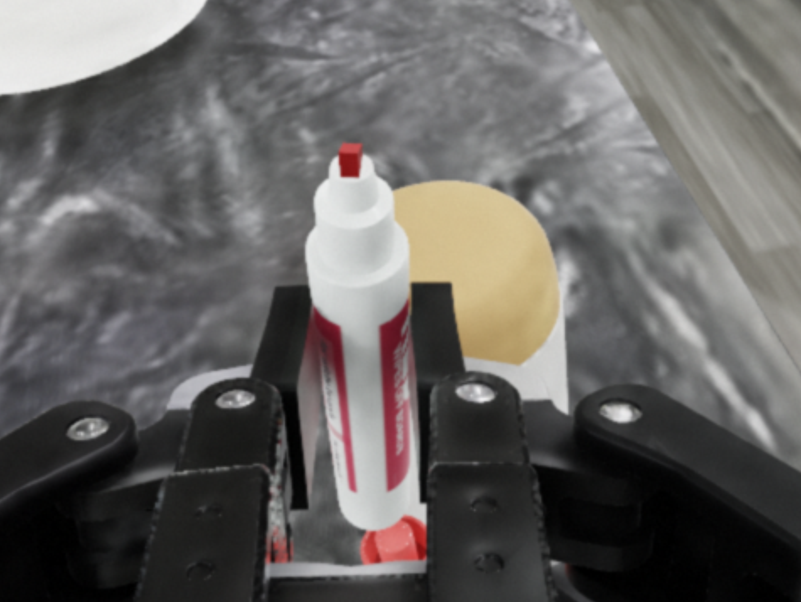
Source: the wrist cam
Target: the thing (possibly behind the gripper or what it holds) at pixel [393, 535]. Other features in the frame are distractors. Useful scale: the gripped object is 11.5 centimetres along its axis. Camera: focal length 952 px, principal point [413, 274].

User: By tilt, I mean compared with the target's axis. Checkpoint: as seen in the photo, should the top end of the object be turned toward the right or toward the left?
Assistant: left
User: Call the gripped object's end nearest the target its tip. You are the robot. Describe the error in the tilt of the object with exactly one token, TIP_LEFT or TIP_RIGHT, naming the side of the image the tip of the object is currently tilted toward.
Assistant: TIP_LEFT
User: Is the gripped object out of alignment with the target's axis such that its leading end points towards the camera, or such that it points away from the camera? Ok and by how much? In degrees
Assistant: away, 11 degrees
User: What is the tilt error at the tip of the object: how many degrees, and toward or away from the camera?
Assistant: 11° away from the camera
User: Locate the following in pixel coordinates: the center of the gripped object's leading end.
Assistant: [374, 498]
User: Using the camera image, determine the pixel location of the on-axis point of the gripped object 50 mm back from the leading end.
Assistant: [366, 385]
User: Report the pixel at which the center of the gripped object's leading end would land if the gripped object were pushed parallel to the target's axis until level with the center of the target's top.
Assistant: [385, 537]
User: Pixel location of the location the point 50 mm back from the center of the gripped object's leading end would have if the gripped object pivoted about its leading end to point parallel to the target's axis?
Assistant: [333, 356]
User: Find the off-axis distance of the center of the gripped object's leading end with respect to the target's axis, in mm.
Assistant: 2.0 mm
